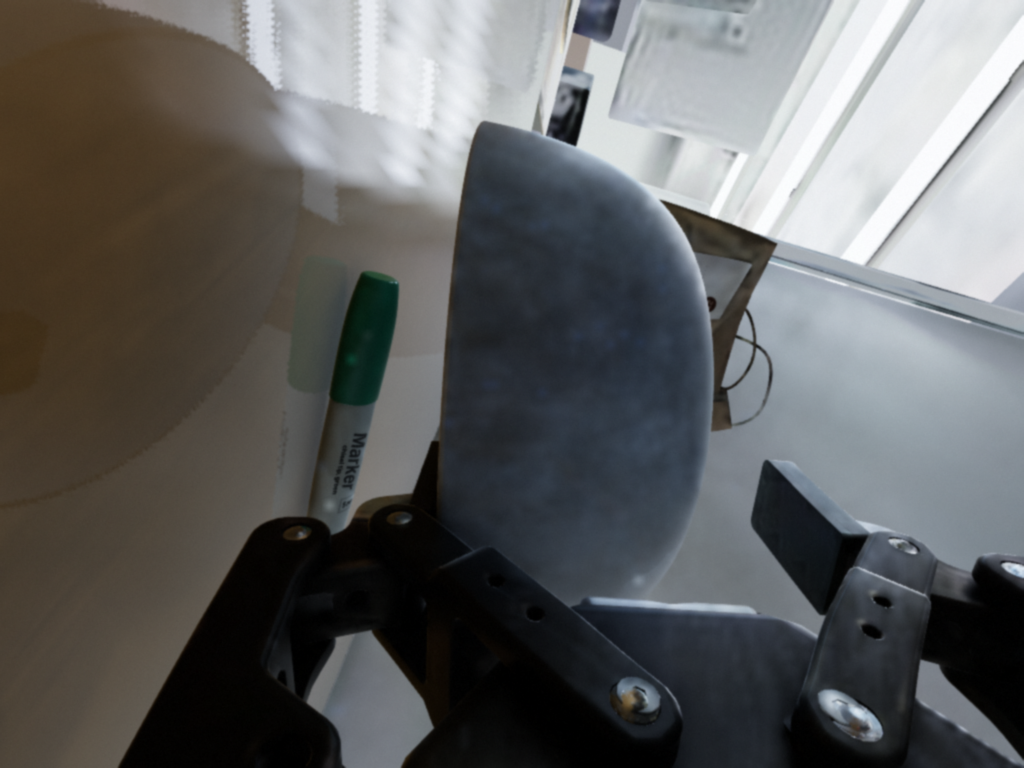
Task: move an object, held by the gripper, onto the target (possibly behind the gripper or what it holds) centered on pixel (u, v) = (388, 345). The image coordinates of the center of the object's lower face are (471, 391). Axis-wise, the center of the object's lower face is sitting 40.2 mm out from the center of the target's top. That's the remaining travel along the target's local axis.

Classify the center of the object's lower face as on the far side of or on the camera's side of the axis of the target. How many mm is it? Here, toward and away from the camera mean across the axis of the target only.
28.5 mm to the camera's side
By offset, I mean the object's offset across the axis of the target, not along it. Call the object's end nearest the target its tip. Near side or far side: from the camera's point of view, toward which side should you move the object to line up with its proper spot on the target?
Far side
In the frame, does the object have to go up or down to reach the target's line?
It has to go up in the frame.
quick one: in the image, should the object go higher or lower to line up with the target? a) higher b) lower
a
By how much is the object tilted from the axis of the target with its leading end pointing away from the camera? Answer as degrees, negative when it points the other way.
0.0
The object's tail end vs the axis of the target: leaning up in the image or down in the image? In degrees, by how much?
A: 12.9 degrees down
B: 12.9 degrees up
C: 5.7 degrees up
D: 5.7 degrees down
B
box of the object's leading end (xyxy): [432, 120, 490, 662]
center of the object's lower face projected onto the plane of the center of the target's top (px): (364, 359)
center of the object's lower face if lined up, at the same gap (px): (481, 374)
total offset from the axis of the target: 29.5 mm
